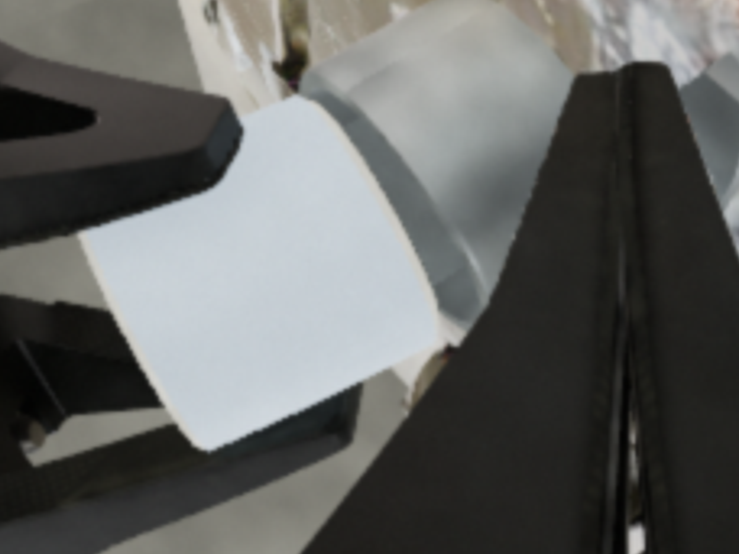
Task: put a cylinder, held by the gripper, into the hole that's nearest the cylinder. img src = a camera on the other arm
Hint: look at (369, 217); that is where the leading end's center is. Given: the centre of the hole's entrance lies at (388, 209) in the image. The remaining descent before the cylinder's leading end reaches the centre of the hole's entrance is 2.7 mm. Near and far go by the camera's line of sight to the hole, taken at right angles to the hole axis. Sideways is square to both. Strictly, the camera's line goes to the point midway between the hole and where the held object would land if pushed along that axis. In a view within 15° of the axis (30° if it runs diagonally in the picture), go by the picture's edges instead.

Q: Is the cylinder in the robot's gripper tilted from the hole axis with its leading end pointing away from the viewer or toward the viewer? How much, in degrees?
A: Toward, 2°
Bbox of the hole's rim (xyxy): [308, 86, 480, 322]
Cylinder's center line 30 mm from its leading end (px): (144, 314)
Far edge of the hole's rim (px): (364, 223)
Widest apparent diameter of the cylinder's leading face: 282 px
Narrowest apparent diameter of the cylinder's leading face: 51 px
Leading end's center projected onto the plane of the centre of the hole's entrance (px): (387, 205)
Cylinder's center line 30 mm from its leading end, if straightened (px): (157, 337)
